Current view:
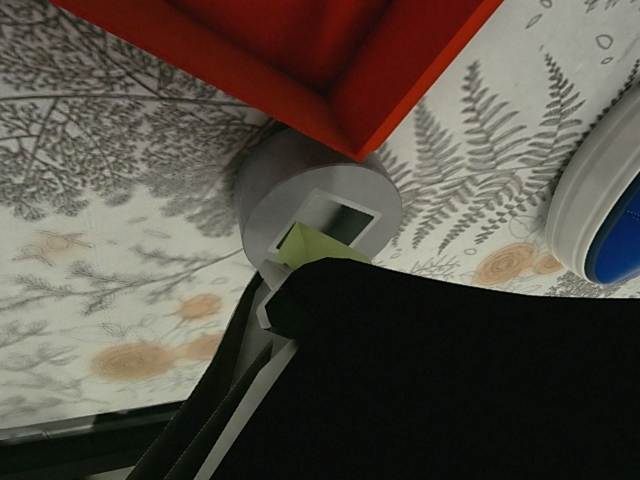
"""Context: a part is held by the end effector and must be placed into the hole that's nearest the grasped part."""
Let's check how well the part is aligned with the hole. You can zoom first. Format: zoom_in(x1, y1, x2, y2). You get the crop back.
zoom_in(180, 100, 480, 400)
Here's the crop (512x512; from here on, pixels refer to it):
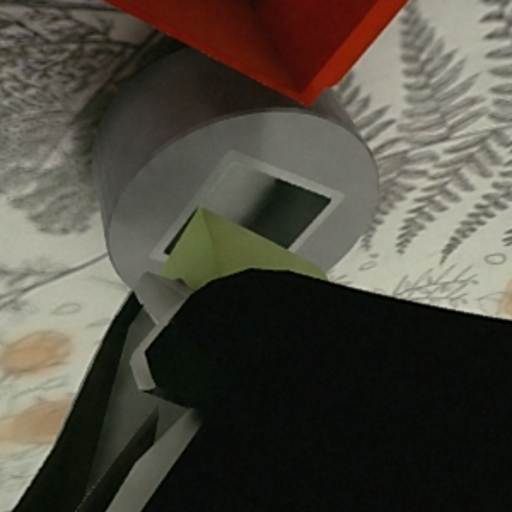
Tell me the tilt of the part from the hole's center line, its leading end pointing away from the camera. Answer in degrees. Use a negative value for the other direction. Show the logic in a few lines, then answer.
If it were straight, the part would be seen about 53° from end-on
It's seen about 30° from end-on
Its rear end leans 53 - 30 = 23° closer to the camera, so its leading end points farther from the camera
=> 23
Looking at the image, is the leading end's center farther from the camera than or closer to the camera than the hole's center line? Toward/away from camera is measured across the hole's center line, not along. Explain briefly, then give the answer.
Leading end at (225, 294), hole at (248, 226)
Gap along the axis ≈ 21.6 mm
Pushed straight in, it lands at (198, 209)
Its miss has a component of 32.3 px closer to the camera
Scale that way ≈ 3.43 px/mm
Offset = 32.3 / 3.43 = 9.4 mm
=> closer
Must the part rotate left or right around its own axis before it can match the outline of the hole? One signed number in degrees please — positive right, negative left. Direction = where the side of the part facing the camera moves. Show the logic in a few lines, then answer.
Across its leading end, its midline runs from (189, 350) to (263, 236)
Matched to the hole, that would run from (190, 350) to (262, 235)
So it's rolled about 1° right
=> -1
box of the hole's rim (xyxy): [161, 160, 333, 279]
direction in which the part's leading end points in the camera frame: [-0.17, -0.41, 0.90]
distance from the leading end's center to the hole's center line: 12.5 mm
